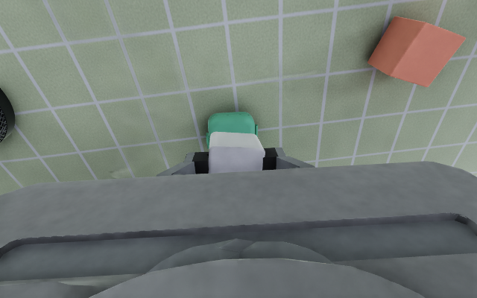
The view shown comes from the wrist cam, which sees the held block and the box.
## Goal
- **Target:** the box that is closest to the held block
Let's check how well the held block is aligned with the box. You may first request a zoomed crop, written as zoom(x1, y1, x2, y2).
zoom(130, 80, 310, 260)
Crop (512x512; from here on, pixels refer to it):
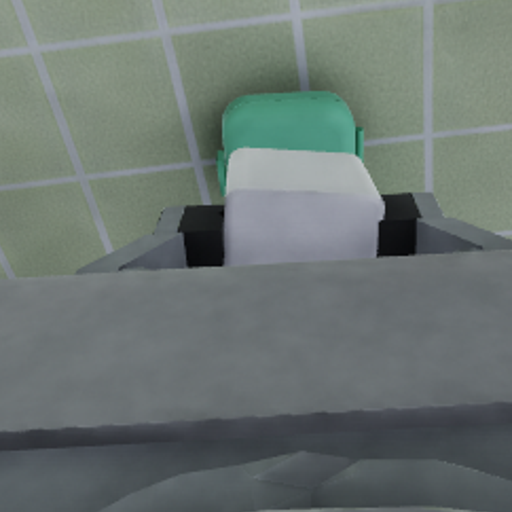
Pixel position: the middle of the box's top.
(293, 184)
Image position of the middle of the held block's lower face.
(292, 207)
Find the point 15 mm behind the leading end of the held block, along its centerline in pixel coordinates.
(292, 234)
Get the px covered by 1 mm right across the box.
3.2
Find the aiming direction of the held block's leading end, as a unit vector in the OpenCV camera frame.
[-0.03, -0.43, 0.90]
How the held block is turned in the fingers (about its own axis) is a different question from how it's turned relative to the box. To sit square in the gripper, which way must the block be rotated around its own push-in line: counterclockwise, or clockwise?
It must be rotated counterclockwise, by 7 degrees.
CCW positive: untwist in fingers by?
+7°
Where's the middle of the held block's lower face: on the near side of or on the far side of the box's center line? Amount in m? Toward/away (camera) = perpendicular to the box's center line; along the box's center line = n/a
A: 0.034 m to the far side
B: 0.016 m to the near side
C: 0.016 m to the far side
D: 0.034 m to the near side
B
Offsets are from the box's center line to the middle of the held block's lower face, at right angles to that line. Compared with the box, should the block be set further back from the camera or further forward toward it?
Further back
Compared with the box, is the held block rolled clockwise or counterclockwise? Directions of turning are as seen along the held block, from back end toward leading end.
Clockwise
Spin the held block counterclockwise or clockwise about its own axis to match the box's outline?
Counterclockwise
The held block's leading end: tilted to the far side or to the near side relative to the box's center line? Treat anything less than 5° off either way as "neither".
Far side
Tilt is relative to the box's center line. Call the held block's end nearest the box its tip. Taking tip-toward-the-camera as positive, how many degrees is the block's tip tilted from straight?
-11 degrees
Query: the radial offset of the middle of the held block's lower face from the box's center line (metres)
0.016 m
